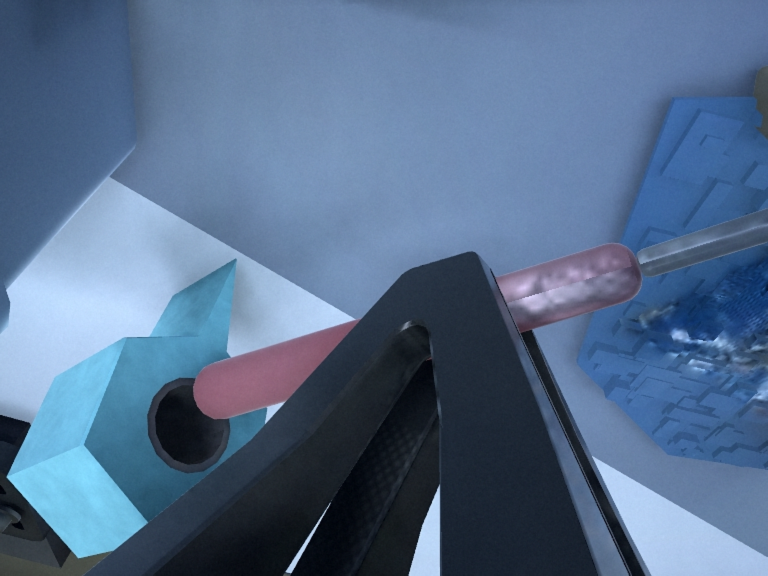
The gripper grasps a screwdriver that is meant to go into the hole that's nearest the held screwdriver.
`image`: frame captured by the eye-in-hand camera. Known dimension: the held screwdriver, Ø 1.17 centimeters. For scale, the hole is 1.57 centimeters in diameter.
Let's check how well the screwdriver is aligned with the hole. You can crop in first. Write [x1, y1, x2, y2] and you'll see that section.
[110, 270, 340, 500]
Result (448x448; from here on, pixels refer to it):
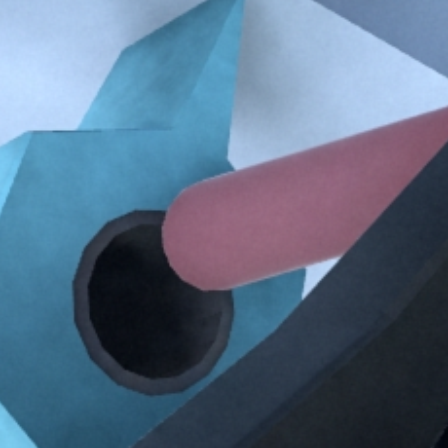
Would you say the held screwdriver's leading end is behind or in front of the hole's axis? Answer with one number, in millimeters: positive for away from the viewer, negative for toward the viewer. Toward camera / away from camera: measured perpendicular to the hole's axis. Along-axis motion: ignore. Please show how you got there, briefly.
Leading end at [196, 240], hole at [159, 299]
Gap along the axis ≈ 1.4 mm
Pushed straight in, it lands at [188, 243]
Its miss has a component of 46.9 px away from the viewer
Scale that way ≈ 8.03 px/mm
Offset = 46.9 / 8.03 = 5.8 mm
=> 5.8
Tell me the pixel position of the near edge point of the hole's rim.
[92, 327]
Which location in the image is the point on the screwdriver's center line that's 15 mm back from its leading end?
[295, 209]
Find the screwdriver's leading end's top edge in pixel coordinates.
[181, 191]
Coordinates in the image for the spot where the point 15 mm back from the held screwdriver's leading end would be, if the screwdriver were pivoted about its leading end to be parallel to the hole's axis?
[292, 200]
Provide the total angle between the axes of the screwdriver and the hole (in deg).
4
